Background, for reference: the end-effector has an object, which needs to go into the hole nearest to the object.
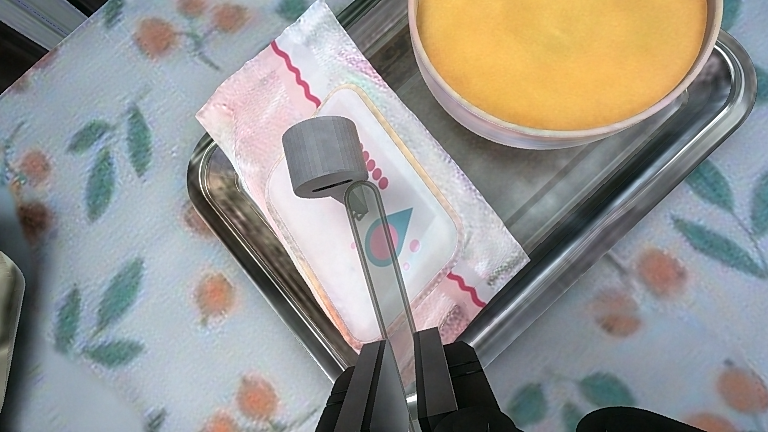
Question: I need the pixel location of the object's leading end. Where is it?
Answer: [357, 181]

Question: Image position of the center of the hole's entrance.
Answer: [332, 185]

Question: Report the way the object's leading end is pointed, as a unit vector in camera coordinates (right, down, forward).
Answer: [-0.27, -0.96, -0.01]

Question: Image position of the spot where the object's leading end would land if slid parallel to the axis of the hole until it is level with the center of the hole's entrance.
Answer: [356, 179]

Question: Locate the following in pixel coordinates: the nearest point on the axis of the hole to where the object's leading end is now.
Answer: [332, 187]

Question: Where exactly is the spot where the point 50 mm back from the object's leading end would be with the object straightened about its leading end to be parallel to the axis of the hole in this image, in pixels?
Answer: [407, 372]

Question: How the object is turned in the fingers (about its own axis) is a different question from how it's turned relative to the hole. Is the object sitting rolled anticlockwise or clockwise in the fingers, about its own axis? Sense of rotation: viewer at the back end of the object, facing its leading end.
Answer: Anticlockwise

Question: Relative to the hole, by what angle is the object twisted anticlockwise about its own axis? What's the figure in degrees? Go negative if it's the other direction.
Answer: 18.6

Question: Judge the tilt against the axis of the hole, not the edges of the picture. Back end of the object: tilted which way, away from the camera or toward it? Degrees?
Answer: Away from the camera, 10.3°

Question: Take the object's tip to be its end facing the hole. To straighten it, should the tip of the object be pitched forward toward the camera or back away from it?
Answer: The tip should be pitched back away from the camera.

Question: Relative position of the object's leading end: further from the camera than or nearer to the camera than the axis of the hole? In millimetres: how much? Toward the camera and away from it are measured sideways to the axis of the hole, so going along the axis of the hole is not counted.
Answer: Nearer, 0.6 mm

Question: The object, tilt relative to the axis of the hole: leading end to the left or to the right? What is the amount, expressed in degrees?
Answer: Left, 1.4°
